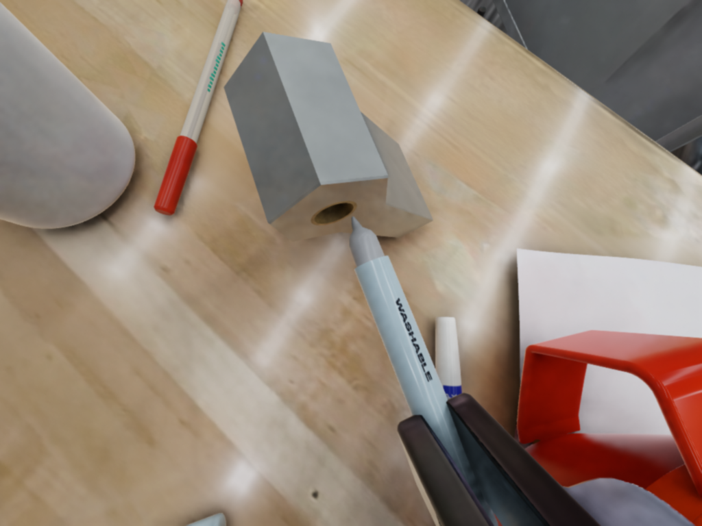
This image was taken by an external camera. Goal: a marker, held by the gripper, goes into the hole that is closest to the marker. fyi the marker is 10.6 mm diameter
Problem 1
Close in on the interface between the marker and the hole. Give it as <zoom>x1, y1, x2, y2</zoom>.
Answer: <zoom>240, 170, 420, 350</zoom>
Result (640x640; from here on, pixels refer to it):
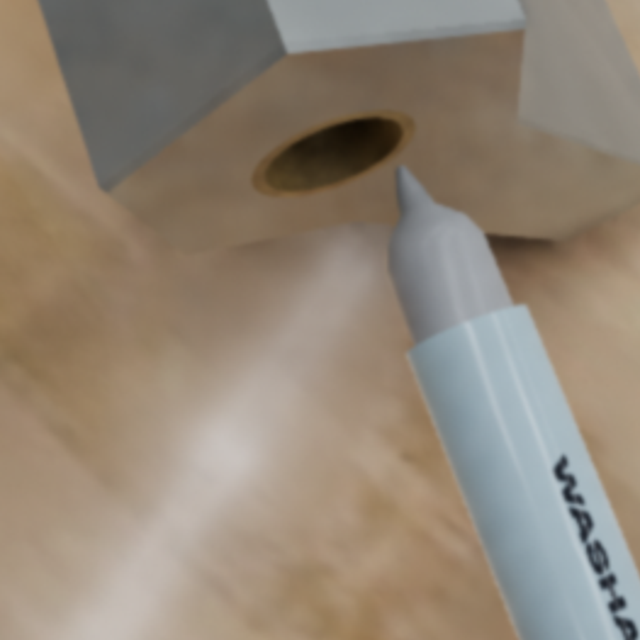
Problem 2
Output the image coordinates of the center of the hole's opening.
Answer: (334, 156)
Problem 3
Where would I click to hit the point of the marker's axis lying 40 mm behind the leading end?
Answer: (586, 633)
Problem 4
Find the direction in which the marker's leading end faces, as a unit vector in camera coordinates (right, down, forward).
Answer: [-0.36, -0.92, 0.15]
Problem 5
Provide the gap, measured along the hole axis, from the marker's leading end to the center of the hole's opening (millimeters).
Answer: 3.0 mm
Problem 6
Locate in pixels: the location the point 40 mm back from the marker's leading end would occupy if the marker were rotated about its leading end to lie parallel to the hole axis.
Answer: (584, 637)
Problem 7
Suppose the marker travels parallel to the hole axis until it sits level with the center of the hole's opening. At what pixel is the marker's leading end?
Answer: (387, 135)
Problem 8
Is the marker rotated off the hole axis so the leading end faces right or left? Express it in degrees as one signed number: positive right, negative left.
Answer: 0
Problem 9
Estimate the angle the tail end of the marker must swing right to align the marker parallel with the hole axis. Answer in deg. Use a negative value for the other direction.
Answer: 0
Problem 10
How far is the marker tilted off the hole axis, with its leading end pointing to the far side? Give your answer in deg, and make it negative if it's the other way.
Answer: -2
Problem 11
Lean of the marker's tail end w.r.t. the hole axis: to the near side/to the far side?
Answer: Far side
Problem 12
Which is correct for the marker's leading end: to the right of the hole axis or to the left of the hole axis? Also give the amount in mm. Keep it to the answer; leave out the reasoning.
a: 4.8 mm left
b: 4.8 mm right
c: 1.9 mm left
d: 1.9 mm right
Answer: b
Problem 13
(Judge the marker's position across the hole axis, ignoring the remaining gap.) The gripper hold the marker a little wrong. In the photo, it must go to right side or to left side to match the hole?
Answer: Left side
